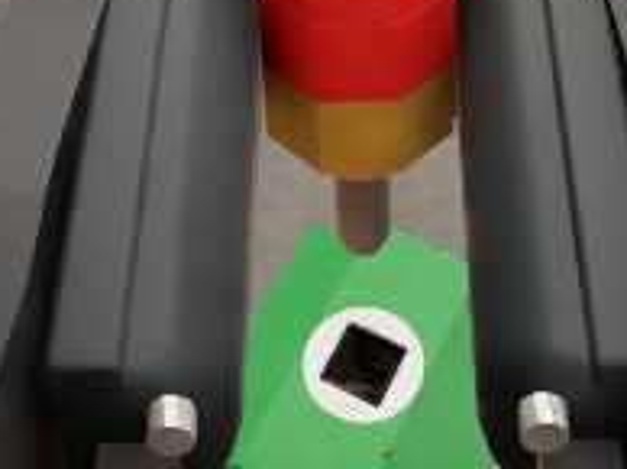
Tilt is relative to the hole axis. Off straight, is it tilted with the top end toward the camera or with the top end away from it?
Top away
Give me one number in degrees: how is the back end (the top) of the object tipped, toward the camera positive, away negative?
-14°
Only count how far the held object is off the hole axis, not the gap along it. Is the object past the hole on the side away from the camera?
No
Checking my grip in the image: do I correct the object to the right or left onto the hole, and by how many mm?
Left, 0.8 mm
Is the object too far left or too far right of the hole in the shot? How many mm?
Right, 0.8 mm
